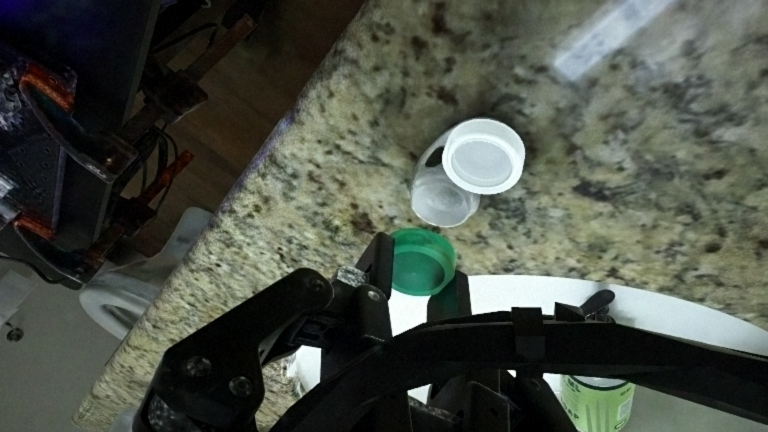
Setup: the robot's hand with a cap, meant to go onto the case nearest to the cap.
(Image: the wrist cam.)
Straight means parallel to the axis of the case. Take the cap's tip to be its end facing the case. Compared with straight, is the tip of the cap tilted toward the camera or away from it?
The tip is tilted 5° away from the camera.

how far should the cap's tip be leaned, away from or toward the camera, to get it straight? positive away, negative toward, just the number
-5°

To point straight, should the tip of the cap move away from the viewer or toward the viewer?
toward

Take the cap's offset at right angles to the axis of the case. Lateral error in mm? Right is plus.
-2 mm

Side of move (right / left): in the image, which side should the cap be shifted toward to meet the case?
Right

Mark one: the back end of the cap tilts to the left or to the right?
right

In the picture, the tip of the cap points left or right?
left

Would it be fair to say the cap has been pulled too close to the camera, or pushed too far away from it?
pushed

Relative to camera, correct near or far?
Near

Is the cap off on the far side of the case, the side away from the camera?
Yes
